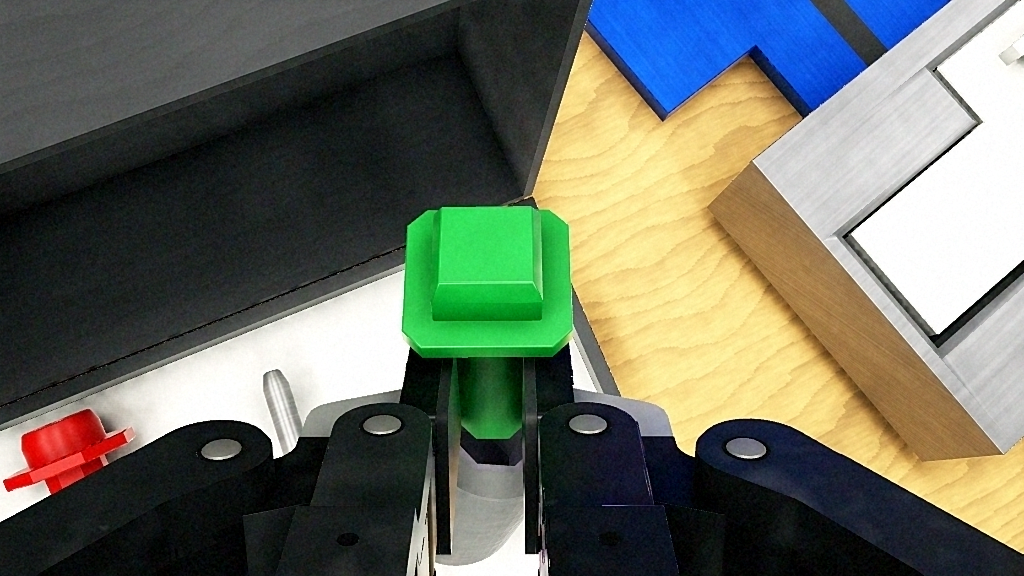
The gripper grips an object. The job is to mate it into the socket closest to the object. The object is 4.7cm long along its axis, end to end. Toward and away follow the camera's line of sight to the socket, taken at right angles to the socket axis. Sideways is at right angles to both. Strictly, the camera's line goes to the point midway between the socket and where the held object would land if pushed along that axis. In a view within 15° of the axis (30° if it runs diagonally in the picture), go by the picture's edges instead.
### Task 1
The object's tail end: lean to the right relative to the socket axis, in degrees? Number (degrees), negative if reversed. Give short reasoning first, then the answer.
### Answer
Leading end at (493, 404)
30 mm back along its center line: (489, 309)
If it were straight, that would be at (532, 329)
The difference has a component of 47.6 px to the left
At about 6.85 px/mm, that's 47.6 / 6.85 = 6.9 mm
Its tail end leans asin(6.9 / 30) = 13° that way, so its leading end points to the right
So: -13
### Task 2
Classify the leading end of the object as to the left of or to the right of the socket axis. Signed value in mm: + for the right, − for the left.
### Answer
-1.9
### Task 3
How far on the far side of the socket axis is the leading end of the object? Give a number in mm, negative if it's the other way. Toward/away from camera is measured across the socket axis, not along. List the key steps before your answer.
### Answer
Leading end at (493, 404), socket at (496, 421)
Gap along the axis ≈ 13.3 mm
Pushed straight in, it lands at (478, 431)
Its miss has a component of 16.9 px nearer to the camera
Scale that way ≈ 5.18 px/mm
Offset = 16.9 / 5.18 = 3.3 mm
So: -3.3
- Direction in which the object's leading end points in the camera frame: [0.01, 0.55, 0.84]
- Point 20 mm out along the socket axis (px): (519, 379)
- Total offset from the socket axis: 3.8 mm
